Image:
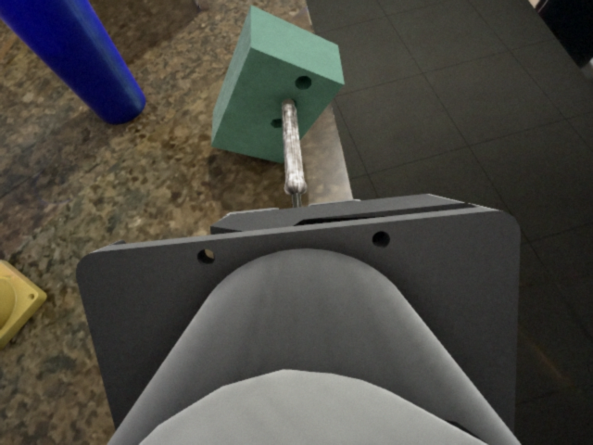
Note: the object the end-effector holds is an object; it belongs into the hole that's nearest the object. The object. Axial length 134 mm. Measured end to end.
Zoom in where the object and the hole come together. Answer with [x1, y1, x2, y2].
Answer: [250, 60, 350, 160]
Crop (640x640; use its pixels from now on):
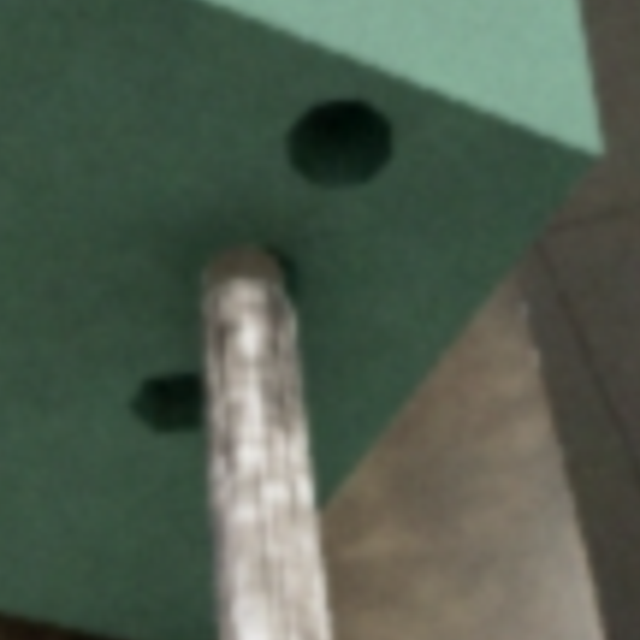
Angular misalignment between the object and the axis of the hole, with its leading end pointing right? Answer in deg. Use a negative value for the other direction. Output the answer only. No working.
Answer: -1
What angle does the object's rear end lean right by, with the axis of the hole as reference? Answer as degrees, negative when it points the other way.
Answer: 1
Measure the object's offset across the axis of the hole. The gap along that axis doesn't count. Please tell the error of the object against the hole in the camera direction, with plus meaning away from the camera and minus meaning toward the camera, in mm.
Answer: -6.8 mm
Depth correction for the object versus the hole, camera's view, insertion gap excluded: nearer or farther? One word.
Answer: farther
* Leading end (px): [241, 268]
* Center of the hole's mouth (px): [251, 284]
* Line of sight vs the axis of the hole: 46°
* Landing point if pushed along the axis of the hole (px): [239, 238]
